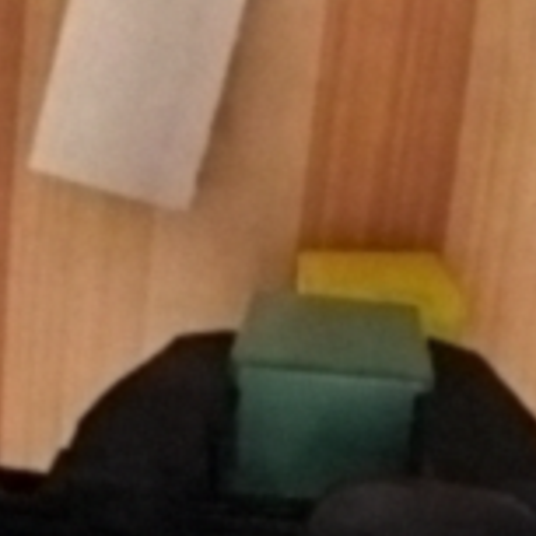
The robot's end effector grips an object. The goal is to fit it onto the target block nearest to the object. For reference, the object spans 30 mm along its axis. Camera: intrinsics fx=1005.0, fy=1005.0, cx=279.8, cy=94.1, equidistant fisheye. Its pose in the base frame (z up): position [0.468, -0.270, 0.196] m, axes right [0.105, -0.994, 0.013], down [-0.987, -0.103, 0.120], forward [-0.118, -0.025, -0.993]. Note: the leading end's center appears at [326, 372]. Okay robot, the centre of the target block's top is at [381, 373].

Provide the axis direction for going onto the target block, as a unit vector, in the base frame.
[0.00, 0.00, -1.00]
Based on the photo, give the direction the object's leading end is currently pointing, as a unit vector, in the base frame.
[0.03, -0.08, -1.00]
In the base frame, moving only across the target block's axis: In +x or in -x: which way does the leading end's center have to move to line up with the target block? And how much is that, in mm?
-x, 3.6 mm
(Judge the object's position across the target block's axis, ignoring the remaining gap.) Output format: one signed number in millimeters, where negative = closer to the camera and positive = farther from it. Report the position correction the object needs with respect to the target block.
6.8
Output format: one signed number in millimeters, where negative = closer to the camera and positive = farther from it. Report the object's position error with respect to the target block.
-6.8
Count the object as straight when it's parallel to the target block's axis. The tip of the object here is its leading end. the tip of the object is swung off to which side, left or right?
right
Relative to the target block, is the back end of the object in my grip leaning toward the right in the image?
No
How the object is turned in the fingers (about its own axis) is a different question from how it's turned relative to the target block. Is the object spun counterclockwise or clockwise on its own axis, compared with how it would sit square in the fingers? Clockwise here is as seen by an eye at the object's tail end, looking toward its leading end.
clockwise
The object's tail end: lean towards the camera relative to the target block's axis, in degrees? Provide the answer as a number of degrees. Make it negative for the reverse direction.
0
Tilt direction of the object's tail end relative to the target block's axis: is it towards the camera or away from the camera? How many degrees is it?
0°
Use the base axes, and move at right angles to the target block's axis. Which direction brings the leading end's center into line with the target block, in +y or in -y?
-y
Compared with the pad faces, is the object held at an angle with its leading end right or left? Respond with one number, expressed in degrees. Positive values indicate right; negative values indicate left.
0
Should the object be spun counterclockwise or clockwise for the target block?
Counterclockwise
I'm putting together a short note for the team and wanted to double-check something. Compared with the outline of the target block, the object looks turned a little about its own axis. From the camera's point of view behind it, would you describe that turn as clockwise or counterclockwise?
Clockwise
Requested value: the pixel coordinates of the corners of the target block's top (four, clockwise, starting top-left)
[302, 297], [466, 298], [454, 442], [297, 443]
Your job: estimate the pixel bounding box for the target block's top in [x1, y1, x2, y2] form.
[297, 297, 466, 443]
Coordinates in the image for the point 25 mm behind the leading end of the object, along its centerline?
[322, 442]
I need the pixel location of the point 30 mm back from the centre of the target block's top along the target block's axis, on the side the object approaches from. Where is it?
[402, 449]
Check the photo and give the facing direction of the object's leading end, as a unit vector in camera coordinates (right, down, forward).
[0.07, -0.14, 0.99]
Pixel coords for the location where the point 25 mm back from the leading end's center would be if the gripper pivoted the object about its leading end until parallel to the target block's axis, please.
[336, 438]
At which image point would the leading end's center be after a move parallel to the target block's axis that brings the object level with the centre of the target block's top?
[323, 350]
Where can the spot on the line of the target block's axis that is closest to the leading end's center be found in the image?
[387, 396]
